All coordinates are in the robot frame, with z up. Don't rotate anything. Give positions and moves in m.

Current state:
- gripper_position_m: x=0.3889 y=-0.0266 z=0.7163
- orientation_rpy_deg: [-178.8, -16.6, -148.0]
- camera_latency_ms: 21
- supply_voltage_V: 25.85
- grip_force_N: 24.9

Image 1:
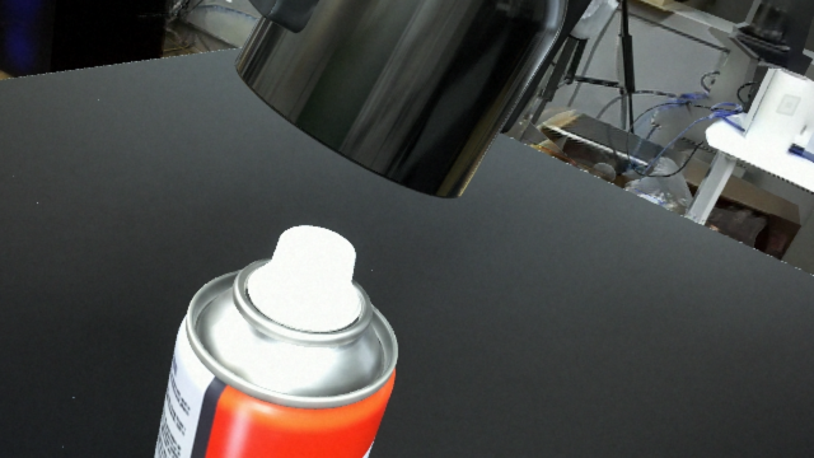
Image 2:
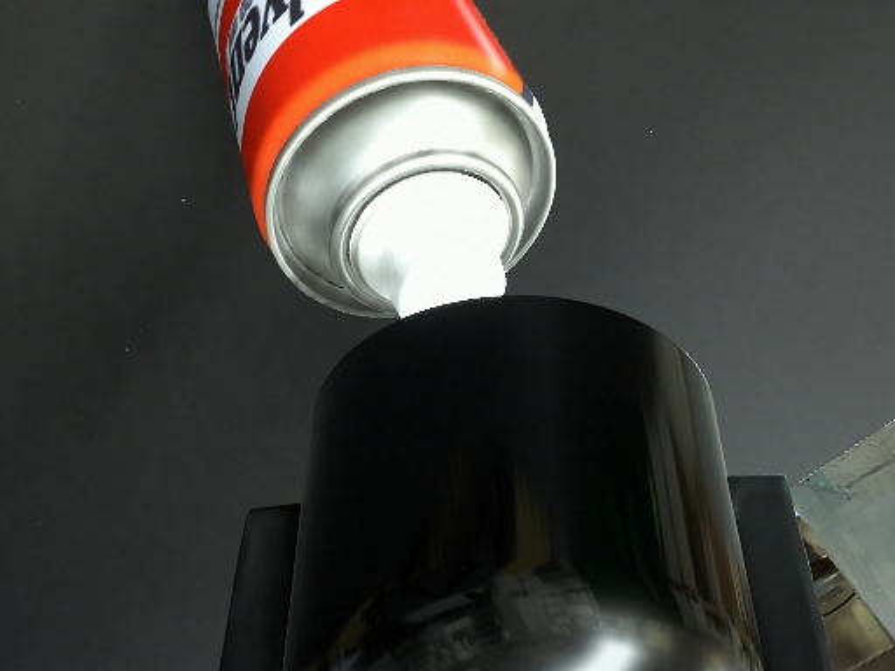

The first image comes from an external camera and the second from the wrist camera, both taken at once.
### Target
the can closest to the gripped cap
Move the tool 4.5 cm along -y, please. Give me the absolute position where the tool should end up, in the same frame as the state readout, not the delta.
x=0.3889 y=-0.0716 z=0.7163
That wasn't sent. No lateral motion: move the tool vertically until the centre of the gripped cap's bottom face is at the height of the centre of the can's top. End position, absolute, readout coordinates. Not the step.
x=0.3889 y=-0.0266 z=0.6874
